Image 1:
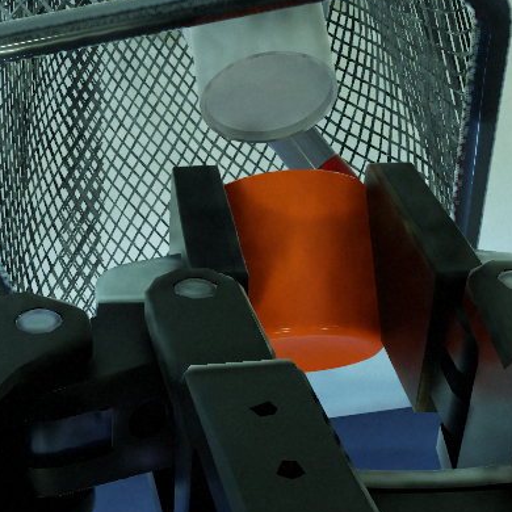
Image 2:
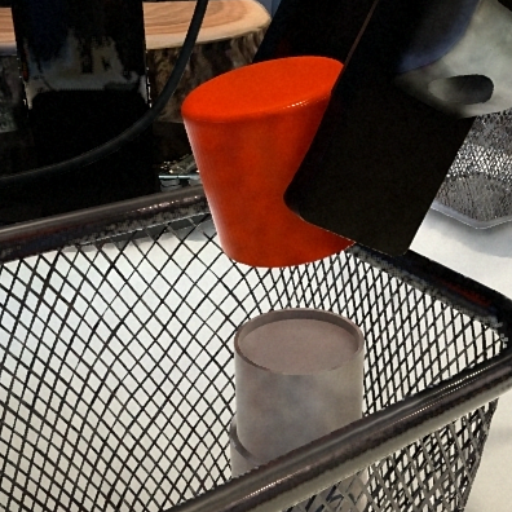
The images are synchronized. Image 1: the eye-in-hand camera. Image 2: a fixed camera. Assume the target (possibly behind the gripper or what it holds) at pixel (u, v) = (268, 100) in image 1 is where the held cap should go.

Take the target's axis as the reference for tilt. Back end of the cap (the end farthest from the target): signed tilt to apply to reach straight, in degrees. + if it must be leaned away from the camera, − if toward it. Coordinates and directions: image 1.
-13°
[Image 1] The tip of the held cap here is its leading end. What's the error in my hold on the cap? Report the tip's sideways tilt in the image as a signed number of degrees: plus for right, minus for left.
4°
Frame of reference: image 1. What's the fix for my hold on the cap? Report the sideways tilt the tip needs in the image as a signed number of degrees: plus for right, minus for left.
-4°
